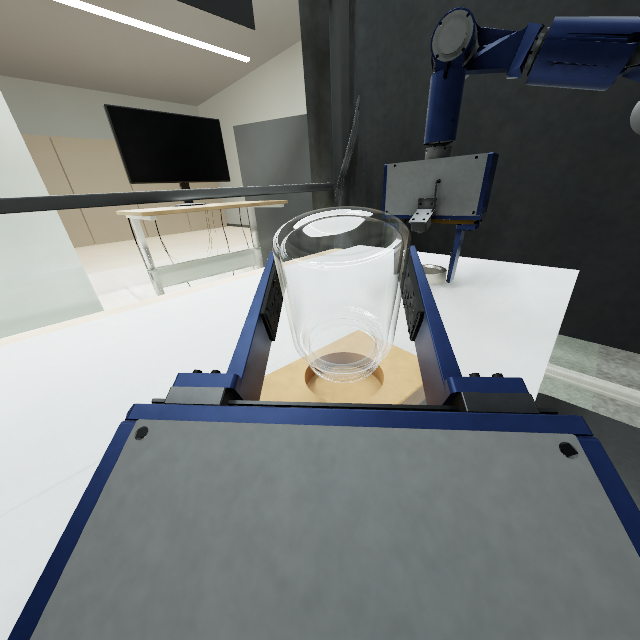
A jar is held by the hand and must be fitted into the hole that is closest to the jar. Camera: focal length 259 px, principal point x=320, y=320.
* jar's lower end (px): x=342, y=351
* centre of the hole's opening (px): x=343, y=374
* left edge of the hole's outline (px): x=304, y=374
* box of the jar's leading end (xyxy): [305, 325, 381, 384]
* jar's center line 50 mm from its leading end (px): x=341, y=304
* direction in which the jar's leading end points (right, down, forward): [0.07, 0.73, 0.68]
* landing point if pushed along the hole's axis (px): x=343, y=371
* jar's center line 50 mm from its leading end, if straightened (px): x=341, y=293
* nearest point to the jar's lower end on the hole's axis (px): x=343, y=353

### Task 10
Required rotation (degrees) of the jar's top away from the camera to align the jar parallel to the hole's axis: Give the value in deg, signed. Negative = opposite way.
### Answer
+16.7

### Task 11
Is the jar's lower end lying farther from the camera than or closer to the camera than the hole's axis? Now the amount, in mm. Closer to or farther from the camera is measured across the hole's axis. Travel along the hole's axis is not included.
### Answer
farther, 3.0 mm

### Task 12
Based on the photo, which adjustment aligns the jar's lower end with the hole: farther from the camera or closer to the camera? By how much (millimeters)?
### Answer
closer, 3.0 mm
